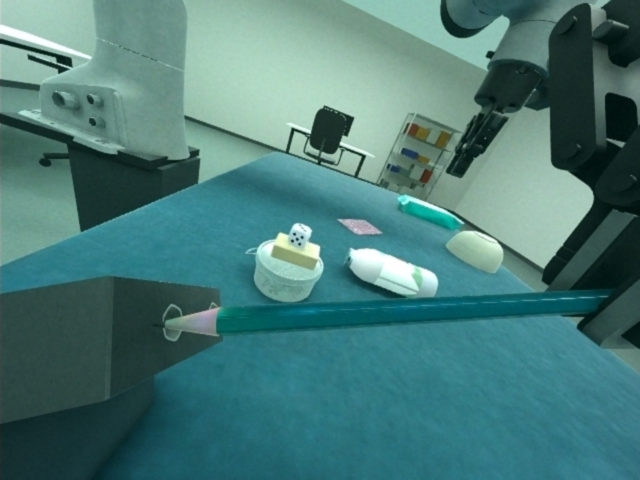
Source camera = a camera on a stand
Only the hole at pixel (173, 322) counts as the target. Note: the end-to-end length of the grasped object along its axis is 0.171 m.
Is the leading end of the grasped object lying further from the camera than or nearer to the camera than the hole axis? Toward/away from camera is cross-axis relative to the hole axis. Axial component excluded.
nearer
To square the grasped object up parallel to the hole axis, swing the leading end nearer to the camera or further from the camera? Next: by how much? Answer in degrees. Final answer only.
3.9° further
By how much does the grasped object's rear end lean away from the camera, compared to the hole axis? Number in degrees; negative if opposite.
3.9
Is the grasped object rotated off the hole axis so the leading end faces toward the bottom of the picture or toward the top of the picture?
up
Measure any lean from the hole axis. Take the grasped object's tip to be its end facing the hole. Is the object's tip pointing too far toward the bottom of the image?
No
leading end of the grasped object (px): (153, 324)
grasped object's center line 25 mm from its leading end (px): (258, 319)
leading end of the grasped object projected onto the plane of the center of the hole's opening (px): (148, 325)
